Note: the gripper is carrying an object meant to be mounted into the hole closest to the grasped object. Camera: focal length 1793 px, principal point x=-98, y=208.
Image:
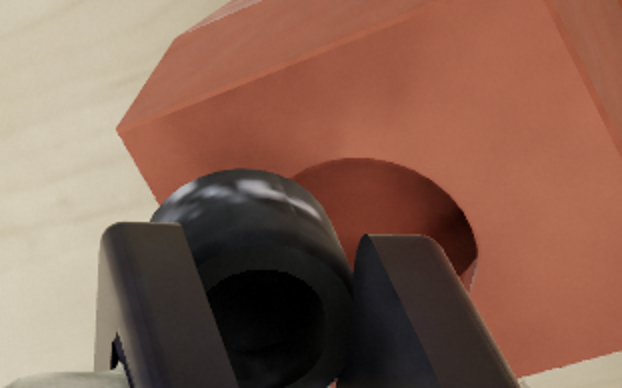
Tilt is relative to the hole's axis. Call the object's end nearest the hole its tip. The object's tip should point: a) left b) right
b

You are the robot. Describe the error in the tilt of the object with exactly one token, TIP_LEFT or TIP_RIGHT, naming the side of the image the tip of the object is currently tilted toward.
TIP_LEFT

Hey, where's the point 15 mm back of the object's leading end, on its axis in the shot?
x=255, y=324

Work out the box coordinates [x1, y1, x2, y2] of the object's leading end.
[138, 168, 335, 346]

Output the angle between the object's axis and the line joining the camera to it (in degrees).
25.4 degrees

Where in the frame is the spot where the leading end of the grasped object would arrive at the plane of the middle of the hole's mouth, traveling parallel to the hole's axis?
x=264, y=198

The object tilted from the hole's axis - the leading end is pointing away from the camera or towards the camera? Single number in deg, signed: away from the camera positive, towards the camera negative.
12.3

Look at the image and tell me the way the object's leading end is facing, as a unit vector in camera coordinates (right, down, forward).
[0.05, -0.39, 0.92]

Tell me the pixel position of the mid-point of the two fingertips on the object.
x=260, y=319

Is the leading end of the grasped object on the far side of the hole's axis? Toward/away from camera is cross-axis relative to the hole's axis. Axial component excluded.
No

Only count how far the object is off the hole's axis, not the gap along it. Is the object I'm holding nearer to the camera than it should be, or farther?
It's nearer than it should be.

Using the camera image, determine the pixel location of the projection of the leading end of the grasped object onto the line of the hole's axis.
x=341, y=318

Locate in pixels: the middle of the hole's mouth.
x=364, y=254

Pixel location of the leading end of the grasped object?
x=236, y=259
